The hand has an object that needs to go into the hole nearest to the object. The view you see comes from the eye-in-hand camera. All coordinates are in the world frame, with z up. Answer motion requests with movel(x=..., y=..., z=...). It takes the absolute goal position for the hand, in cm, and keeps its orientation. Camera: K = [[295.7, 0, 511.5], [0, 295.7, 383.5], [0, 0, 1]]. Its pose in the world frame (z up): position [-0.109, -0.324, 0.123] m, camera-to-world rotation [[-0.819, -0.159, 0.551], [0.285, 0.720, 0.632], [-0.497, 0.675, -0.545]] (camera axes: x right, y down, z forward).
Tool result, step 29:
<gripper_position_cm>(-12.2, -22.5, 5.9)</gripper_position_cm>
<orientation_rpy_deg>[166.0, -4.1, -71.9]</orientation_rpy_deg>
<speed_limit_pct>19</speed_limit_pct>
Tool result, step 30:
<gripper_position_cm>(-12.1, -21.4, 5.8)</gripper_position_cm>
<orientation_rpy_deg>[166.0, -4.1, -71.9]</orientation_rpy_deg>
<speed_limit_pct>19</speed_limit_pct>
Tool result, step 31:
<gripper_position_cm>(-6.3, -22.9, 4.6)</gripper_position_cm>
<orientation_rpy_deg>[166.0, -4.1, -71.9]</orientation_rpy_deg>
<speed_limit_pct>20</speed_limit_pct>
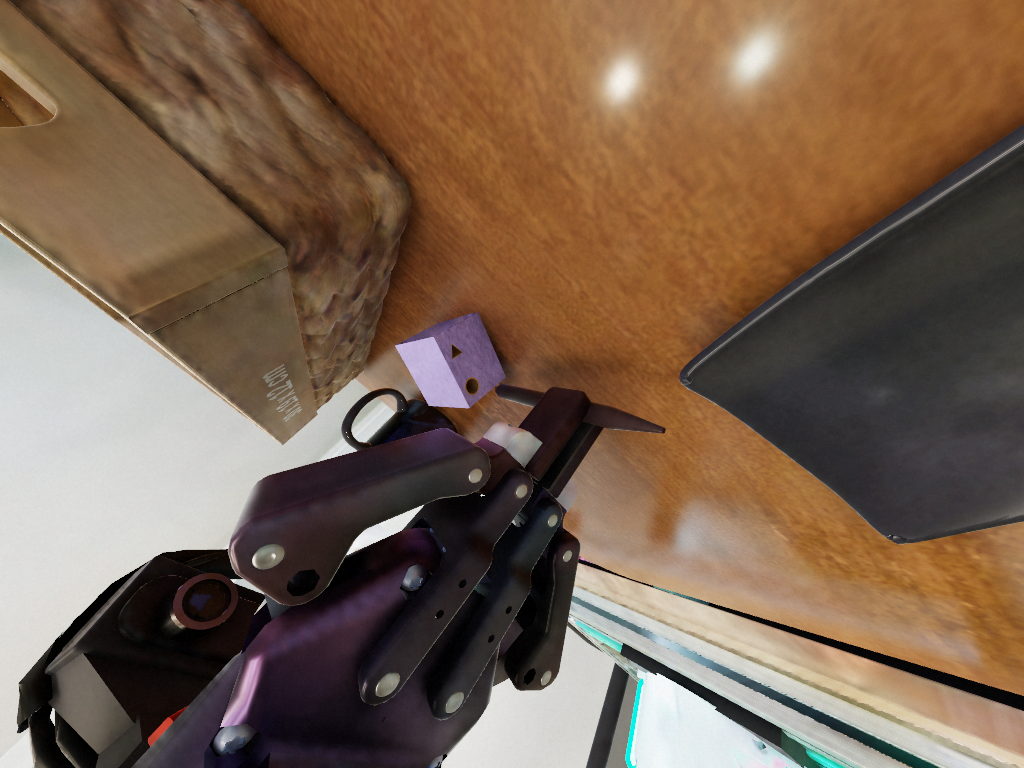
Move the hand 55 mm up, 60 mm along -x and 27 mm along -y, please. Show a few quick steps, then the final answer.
Now at (-6.3, -22.9, 4.6)
Move by (-6.0, -2.7, 5.5)
x: -6.3 - 6.0 = -12.3
y: -22.9 - 2.7 = -25.6
z: 4.6 + 5.5 = 10.1
Answer: movel(x=-12.3, y=-25.6, z=10.1)
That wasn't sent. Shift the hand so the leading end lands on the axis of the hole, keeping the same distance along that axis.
movel(x=-6.1, y=-23.5, z=4.9)
